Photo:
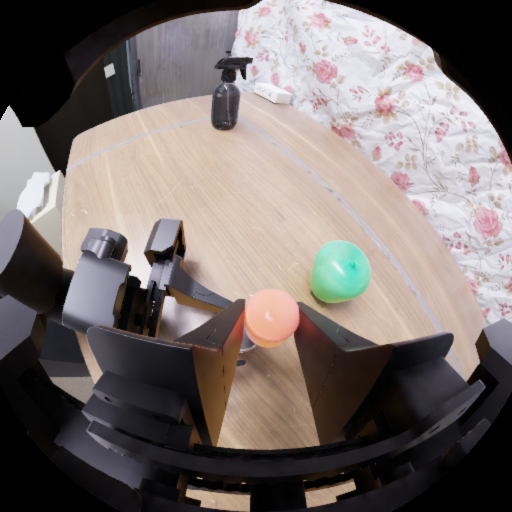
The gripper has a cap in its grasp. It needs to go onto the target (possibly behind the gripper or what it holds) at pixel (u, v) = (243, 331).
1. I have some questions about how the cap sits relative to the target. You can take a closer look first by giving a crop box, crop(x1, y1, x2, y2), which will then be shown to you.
crop(190, 240, 340, 390)
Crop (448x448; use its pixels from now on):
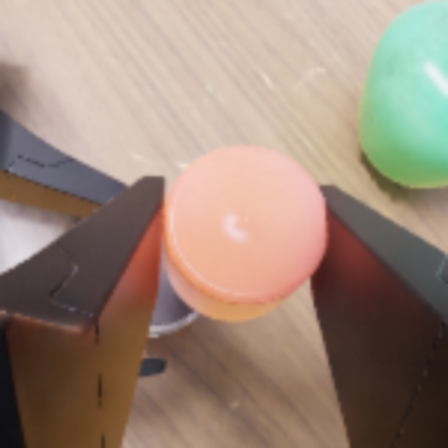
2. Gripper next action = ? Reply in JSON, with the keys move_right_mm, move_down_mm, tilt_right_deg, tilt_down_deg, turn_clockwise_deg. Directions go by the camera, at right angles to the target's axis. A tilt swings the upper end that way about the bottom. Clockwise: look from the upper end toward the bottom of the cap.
{"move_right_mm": -13.6, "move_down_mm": 2.9, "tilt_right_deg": 8, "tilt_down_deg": 3, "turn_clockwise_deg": 0}
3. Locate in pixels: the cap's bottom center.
(233, 253)
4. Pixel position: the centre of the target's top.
(159, 272)
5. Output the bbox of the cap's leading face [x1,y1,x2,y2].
[163, 188, 301, 321]
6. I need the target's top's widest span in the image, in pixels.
118
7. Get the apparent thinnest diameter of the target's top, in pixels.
112
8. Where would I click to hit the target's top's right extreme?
(217, 273)
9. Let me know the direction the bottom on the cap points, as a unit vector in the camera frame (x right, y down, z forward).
[-0.03, 0.53, 0.85]
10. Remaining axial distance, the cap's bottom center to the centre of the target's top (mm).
Unclear when looking along the axis: probably 0 to 13 mm. A look from the side would help.
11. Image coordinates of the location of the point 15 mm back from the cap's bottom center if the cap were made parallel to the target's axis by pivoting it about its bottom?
(252, 240)
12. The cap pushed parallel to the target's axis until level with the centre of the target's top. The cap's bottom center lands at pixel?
(223, 260)
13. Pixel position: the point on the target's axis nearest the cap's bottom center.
(164, 266)
